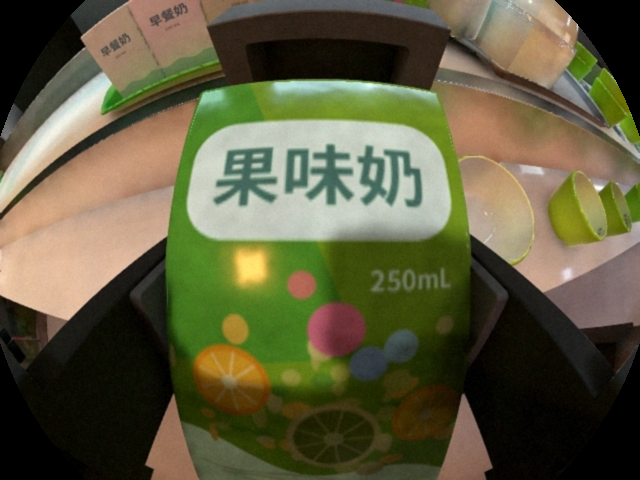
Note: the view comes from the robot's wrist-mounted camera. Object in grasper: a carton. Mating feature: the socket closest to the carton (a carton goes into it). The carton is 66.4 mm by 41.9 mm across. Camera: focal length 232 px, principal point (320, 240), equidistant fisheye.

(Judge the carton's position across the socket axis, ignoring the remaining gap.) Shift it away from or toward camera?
Away
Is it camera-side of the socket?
Yes.
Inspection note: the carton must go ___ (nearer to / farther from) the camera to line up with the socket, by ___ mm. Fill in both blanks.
Farther from, 6 mm
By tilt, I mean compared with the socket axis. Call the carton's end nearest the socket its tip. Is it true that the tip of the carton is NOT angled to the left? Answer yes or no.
no
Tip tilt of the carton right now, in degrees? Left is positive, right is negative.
+6°
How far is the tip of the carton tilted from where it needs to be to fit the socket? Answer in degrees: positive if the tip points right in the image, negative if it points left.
-6°
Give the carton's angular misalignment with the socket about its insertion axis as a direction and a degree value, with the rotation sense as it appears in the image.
clockwise 3 deg
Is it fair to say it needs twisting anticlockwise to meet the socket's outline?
Yes
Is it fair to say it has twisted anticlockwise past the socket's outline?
No
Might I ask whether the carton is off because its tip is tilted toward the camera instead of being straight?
Yes
